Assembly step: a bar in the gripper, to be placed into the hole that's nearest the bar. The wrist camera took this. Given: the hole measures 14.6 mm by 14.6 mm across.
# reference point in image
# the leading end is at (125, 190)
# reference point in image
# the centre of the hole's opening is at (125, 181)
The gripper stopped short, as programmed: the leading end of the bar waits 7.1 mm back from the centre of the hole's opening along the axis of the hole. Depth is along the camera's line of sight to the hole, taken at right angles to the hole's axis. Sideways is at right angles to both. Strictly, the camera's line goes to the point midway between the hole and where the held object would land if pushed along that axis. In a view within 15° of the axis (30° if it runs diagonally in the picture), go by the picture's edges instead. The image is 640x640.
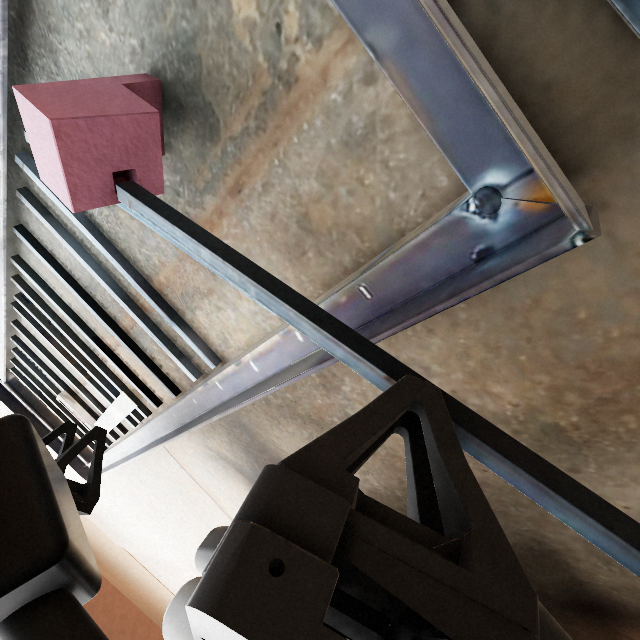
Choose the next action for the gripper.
Tilt the bar's tail end 5° toward the bottom of the picture, pivoting on its leading end. Shift the bar 4.1 mm toward the top of the picture and 1.7 mm further from the camera. Then push it straight in.

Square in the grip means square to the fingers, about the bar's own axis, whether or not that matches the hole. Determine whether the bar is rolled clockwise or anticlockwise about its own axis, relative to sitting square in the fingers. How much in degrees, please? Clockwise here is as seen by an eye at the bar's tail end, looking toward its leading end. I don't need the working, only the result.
0°

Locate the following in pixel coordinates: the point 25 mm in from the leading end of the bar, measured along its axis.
(150, 207)

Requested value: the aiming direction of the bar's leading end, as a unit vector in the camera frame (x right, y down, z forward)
[-0.77, -0.53, 0.35]

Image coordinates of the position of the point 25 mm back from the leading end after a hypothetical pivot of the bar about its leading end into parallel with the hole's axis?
(147, 210)

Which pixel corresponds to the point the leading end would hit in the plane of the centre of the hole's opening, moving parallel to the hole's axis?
(119, 184)

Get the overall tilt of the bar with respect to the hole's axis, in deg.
5
